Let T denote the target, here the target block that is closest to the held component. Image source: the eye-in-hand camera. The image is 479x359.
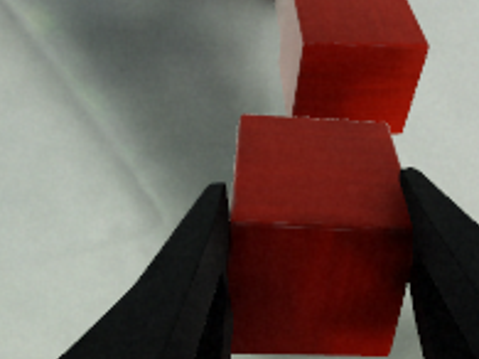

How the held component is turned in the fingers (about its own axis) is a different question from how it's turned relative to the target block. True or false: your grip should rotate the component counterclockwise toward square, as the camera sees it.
True
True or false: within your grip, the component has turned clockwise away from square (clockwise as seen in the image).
True
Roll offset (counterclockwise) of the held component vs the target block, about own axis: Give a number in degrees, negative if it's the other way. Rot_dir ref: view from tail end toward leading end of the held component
0
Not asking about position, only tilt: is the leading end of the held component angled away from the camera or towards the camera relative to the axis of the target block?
Away
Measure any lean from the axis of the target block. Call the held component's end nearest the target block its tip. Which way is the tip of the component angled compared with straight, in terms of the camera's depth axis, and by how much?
Away from the camera, 12°
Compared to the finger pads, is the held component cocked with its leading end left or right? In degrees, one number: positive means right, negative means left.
0
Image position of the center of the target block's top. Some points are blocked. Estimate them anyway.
(357, 93)
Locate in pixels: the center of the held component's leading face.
(306, 176)
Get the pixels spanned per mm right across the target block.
4.0
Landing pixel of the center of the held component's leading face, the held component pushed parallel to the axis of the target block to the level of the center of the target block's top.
(294, 102)
